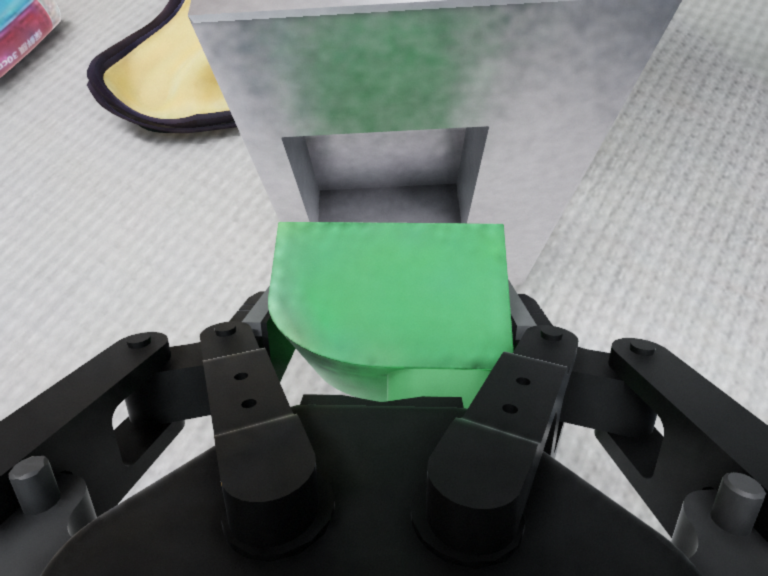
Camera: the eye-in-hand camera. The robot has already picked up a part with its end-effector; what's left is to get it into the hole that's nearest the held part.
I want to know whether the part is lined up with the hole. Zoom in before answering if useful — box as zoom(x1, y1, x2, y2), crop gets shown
zoom(190, 10, 640, 460)
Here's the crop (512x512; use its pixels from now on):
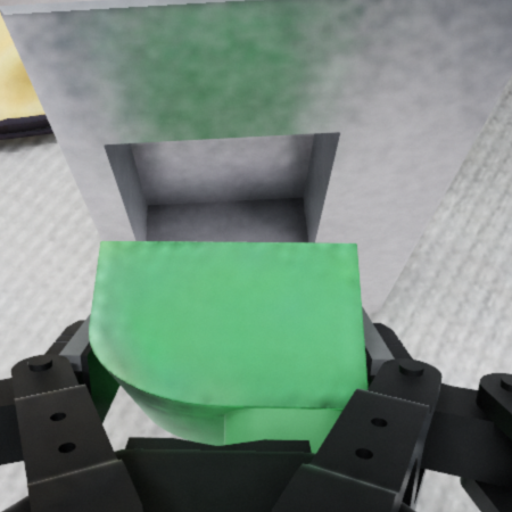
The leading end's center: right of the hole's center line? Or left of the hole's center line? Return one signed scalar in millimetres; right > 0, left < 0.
0
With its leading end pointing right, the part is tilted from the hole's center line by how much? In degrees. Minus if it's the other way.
+3.8
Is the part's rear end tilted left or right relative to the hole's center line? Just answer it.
Left
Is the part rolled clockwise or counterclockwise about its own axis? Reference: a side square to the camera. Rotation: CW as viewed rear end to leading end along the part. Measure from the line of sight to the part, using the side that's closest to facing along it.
Counterclockwise
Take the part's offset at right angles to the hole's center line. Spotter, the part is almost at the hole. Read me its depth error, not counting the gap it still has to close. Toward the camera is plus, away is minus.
-1 mm
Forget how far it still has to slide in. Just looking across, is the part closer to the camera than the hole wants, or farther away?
farther away
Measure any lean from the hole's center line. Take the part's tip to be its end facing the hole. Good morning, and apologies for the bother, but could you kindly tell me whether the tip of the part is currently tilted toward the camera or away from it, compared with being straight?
Toward
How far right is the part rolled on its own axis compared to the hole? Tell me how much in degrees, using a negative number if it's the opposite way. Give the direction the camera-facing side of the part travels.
+0.1
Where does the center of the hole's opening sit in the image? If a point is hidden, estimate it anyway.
(225, 211)
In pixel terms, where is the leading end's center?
(229, 295)
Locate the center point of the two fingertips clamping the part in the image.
(228, 337)
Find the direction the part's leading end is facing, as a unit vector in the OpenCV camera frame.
[0.03, -0.93, 0.37]
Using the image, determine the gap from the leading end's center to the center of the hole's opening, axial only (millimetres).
30
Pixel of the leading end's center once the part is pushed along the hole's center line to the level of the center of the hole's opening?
(226, 213)
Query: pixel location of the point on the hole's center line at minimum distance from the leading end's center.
(228, 293)
